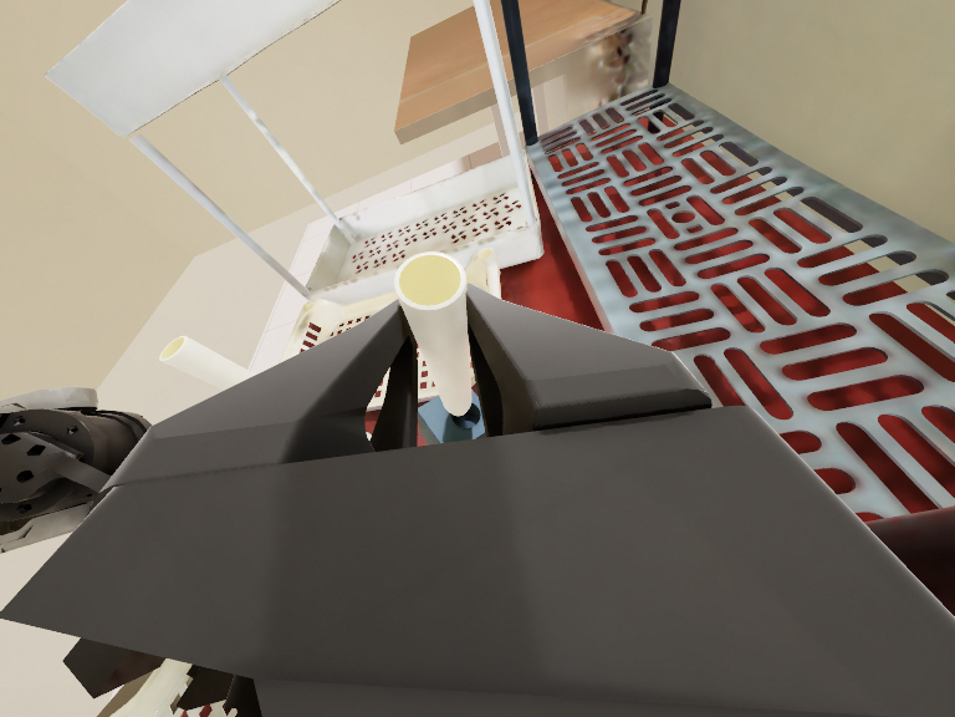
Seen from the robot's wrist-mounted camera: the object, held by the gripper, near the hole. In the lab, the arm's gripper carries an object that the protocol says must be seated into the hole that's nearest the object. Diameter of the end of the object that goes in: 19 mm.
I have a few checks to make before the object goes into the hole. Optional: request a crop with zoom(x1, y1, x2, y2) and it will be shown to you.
zoom(400, 340, 530, 470)
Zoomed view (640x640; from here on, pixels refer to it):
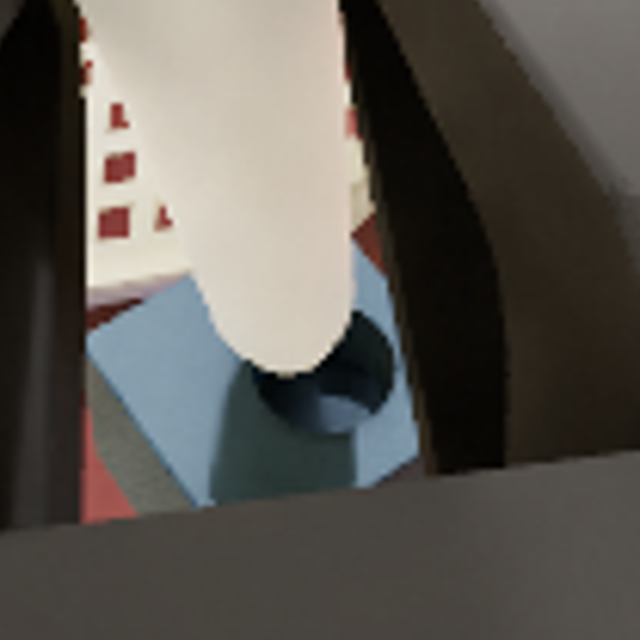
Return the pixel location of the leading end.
[288, 322]
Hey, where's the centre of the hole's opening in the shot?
[324, 365]
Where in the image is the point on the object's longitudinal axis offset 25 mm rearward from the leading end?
[277, 275]
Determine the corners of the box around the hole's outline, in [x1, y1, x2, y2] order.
[251, 301, 397, 433]
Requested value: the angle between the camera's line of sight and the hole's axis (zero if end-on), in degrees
27 degrees
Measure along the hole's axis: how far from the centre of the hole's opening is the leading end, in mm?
4 mm
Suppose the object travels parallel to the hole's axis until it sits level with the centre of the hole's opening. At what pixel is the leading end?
[287, 336]
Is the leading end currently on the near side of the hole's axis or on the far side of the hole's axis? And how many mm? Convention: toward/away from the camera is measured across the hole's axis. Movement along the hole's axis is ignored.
far side, 4 mm
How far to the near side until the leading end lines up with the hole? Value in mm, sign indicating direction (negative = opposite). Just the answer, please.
4
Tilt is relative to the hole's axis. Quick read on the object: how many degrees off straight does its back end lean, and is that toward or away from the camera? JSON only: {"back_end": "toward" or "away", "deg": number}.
{"back_end": "toward", "deg": 15}
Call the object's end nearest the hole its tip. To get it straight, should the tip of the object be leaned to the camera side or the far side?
Lean it 15° to the camera side.
